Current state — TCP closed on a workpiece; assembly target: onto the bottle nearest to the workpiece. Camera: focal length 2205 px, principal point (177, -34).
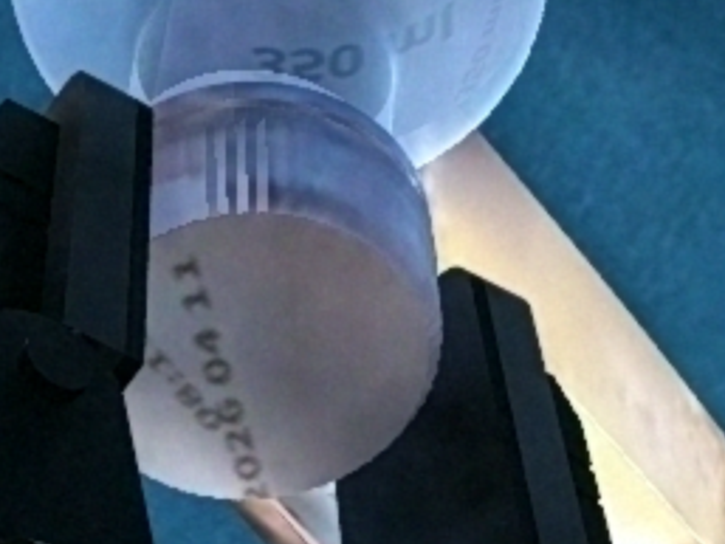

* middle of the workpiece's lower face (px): (247, 238)
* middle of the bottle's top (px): (251, 180)
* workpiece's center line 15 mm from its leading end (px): (255, 340)
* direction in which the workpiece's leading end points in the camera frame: [-0.02, -0.46, 0.89]
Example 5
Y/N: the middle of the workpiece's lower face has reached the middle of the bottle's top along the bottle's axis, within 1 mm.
no
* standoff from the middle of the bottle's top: 6 mm
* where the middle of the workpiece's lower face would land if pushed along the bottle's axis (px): (250, 197)
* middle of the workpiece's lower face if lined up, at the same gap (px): (248, 221)
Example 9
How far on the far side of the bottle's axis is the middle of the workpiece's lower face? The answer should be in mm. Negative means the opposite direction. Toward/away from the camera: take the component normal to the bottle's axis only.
2
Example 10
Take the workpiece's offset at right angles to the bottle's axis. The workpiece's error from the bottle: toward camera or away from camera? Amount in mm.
Away from camera, 2 mm.
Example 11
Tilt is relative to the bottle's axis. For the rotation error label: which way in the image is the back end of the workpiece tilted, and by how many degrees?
Right, 5.1°
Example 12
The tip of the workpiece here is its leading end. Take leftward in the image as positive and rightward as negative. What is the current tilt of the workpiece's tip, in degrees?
5.1°
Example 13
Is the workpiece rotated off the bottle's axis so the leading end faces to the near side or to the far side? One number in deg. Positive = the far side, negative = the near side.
6.0
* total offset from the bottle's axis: 2 mm
